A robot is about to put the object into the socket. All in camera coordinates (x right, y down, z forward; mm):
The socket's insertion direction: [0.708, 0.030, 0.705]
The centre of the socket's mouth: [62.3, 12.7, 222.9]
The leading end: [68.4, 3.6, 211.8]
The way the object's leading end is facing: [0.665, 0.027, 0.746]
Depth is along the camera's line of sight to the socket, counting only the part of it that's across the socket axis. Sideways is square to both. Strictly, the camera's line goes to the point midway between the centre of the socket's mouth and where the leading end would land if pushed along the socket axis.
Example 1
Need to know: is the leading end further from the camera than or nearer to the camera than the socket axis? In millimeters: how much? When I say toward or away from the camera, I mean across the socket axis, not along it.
12.3 mm nearer
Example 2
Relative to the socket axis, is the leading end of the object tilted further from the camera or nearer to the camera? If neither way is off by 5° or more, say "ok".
ok
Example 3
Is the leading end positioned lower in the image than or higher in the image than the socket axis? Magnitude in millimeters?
8.7 mm higher
